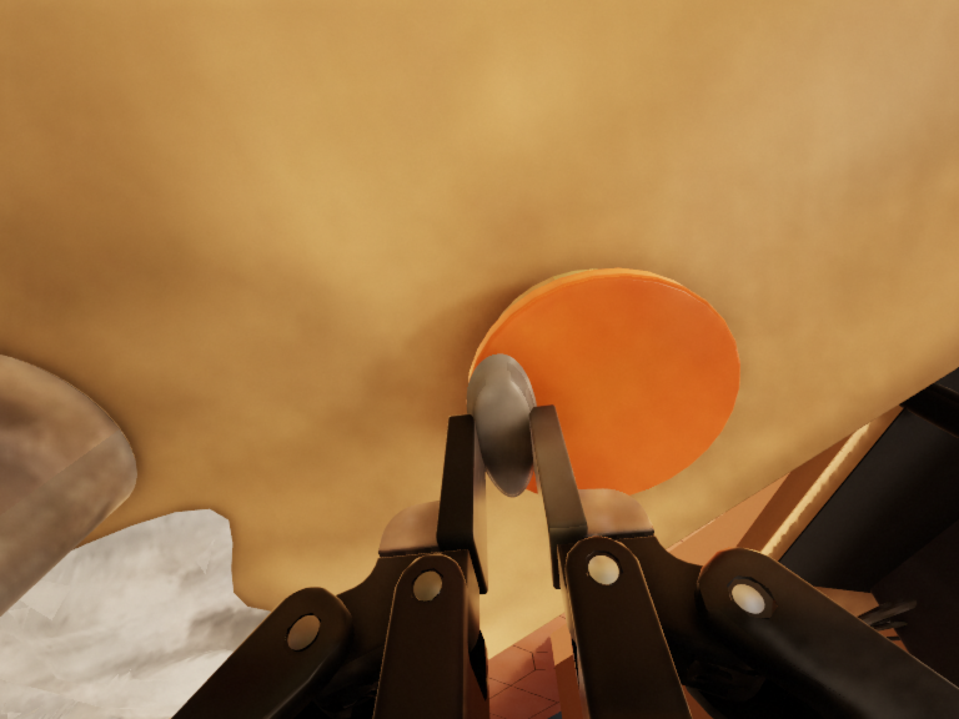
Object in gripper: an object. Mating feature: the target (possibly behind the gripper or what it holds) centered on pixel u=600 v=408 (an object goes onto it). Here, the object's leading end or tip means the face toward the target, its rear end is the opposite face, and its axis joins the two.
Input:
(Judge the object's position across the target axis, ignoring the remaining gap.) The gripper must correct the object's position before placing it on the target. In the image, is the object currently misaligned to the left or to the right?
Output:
To the left
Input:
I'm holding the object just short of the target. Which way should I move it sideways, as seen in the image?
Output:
Right.
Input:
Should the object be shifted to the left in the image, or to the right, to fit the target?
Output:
It should be shifted to the right.
